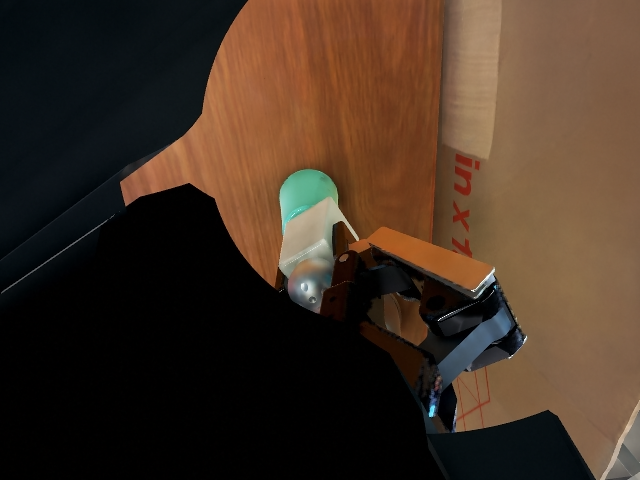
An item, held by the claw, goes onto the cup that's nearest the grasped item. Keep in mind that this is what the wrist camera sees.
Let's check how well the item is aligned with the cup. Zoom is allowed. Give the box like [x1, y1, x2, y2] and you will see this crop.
[230, 160, 420, 350]
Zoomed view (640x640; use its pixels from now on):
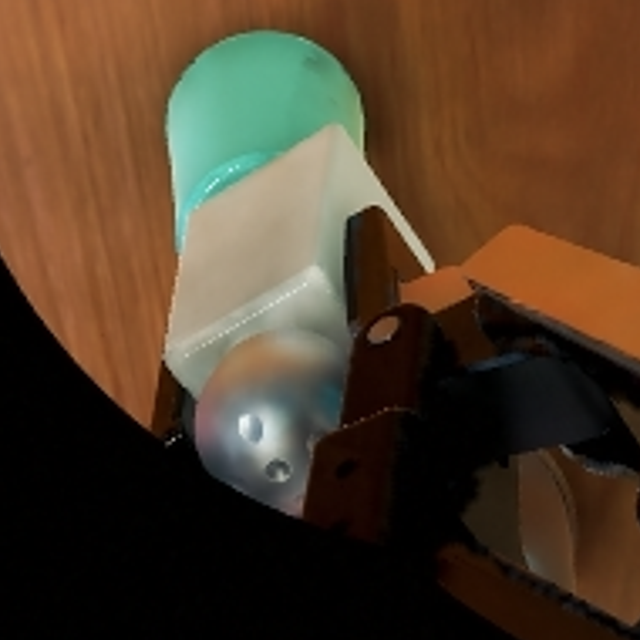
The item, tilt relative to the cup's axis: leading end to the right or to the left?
Right
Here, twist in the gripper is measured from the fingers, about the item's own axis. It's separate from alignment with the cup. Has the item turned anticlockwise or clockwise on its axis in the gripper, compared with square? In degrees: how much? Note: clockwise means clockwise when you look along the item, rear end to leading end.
Anticlockwise, 1°
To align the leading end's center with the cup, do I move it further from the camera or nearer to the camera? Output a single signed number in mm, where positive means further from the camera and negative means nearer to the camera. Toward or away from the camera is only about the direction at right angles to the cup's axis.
3.0
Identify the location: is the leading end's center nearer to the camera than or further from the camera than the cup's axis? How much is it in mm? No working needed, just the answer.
Nearer, 3.0 mm
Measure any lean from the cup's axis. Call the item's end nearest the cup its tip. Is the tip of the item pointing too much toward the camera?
No
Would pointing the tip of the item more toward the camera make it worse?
No
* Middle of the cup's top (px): (274, 245)
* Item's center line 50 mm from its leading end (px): (293, 365)
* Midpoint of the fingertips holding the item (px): (302, 302)
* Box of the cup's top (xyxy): [179, 155, 369, 328]
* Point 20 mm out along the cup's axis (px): (278, 293)
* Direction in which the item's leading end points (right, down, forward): [0.06, -0.41, 0.91]
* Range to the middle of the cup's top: 23.5 cm
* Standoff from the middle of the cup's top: 5.2 mm
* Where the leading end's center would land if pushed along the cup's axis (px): (309, 227)
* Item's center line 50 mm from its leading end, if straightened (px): (331, 378)
